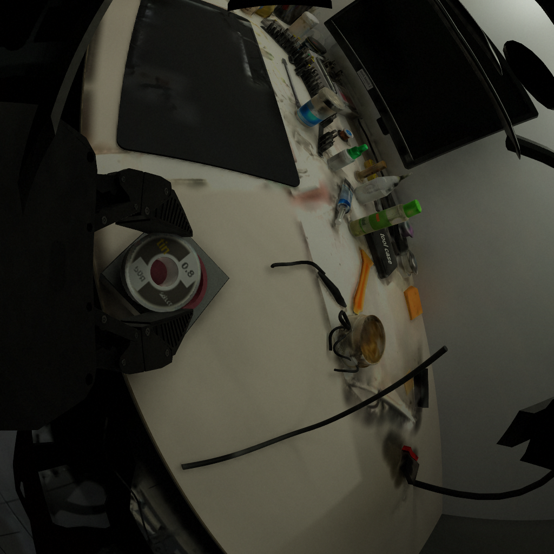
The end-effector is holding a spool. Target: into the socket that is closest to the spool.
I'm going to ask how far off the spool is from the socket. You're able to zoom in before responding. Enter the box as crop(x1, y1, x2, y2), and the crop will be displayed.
crop(40, 160, 220, 340)
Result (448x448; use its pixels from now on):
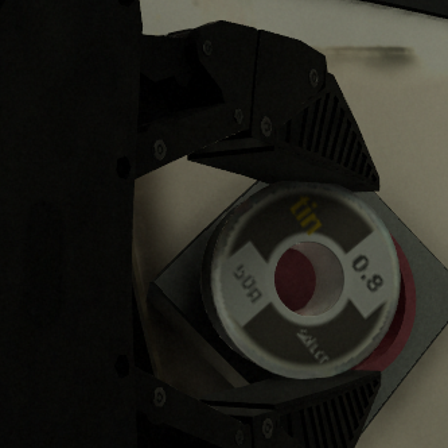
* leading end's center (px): [285, 280]
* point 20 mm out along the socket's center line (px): [349, 276]
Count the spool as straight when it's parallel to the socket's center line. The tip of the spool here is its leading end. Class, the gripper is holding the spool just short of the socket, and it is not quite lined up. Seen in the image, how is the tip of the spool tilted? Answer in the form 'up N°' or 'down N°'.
up 14°
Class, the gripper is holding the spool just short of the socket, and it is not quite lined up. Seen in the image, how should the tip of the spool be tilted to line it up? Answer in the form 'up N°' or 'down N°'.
down 14°
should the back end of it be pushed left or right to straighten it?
left
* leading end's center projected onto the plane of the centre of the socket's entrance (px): [278, 287]
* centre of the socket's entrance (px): [330, 290]
